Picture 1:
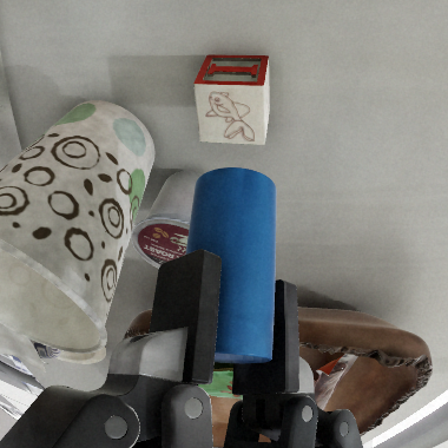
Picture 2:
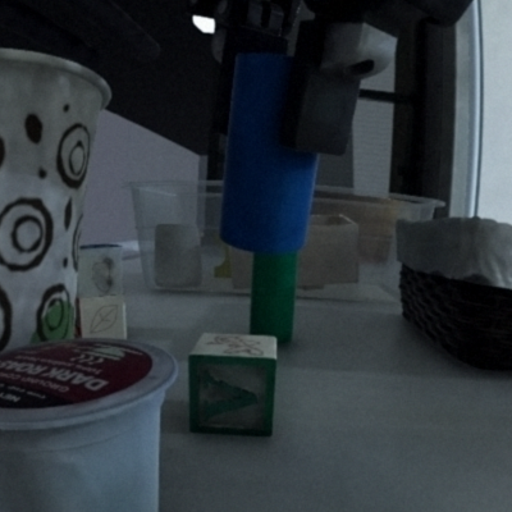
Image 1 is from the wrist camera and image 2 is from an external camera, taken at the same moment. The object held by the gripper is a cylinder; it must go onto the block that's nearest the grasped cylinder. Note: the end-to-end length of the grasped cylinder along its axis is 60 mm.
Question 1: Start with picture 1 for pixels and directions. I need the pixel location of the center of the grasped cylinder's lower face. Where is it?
[235, 188]
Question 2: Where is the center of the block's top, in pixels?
[230, 115]
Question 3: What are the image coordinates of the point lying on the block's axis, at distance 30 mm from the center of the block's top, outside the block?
[217, 159]
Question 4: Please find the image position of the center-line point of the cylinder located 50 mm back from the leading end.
[223, 327]
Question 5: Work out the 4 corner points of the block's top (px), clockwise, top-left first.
[192, 83], [264, 85], [265, 145], [199, 142]
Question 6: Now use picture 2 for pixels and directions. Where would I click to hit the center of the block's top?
[235, 344]
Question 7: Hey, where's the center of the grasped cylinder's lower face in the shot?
[261, 238]
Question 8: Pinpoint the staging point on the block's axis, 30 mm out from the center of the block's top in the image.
[238, 262]
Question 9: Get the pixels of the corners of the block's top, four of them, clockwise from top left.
[201, 332], [276, 336], [277, 358], [187, 353]
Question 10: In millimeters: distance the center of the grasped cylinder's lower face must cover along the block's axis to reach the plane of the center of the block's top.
38.8 mm
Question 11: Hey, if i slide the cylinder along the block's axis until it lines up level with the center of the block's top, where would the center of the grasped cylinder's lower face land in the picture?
[256, 349]
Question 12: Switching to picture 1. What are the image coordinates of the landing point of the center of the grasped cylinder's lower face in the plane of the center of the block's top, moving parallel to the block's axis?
[248, 127]
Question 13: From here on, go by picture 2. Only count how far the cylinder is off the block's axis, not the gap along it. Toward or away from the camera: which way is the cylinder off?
Toward the camera
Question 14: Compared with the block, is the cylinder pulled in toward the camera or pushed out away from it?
Pulled in
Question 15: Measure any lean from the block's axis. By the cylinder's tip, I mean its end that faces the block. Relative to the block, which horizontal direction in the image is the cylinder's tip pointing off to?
Left
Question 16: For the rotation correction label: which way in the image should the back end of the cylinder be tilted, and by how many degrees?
Left, 3°
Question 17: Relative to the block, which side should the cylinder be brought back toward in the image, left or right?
Left
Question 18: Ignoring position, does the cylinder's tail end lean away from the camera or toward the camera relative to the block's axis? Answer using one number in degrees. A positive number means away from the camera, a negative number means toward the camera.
-17
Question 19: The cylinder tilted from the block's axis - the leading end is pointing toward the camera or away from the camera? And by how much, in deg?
Away, 17°
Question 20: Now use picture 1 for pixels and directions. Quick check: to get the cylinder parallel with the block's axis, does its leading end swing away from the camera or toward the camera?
Away
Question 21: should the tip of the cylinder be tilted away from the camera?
yes
